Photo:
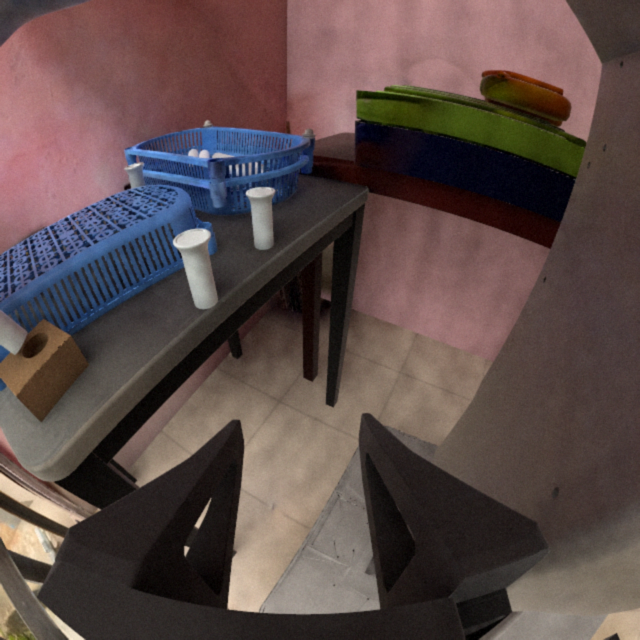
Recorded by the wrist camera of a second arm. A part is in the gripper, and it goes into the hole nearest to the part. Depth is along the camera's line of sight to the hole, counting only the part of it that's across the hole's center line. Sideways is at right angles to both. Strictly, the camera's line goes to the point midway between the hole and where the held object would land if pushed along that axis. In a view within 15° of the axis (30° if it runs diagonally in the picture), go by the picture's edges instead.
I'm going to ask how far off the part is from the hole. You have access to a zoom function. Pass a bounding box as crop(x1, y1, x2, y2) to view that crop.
crop(0, 290, 100, 390)
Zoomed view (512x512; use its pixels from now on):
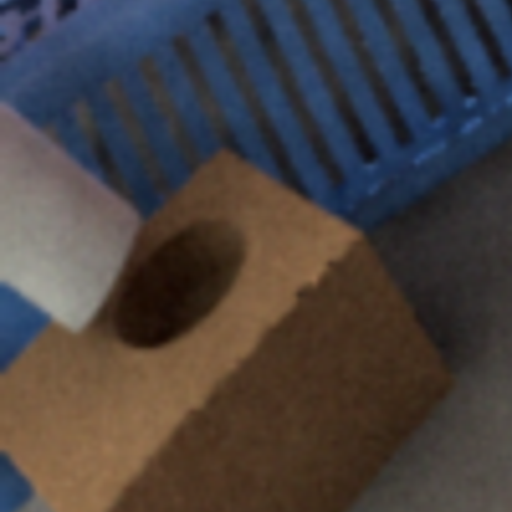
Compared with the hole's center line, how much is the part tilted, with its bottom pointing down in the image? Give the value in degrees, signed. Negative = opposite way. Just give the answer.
-19
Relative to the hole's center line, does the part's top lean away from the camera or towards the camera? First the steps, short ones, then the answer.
If it were straight, the part would be seen about 63° from end-on
It's seen about 79° from end-on
Its top leans 79 - 63 = 16° away from the camera, so its bottom points towards the camera
Final answer: away
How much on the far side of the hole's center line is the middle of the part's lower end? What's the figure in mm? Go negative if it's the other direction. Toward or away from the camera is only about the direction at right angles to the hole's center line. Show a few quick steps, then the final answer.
Bottom at [106, 272], hole at [179, 282]
Gap along the axis ≈ 6.0 mm
Pushed straight in, it lands at [125, 299]
Its miss has a component of 24.1 px away from the camera
Scale that way ≈ 2.97 px/mm
Offset = 24.1 / 2.97 = 8.1 mm
Final answer: 8.1
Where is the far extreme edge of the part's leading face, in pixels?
[102, 255]
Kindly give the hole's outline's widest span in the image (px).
165
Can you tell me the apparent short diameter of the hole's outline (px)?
84
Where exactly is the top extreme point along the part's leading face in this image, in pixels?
[139, 213]
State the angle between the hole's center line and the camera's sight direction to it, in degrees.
61
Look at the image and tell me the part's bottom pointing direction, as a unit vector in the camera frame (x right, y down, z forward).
[0.34, 0.56, 0.75]
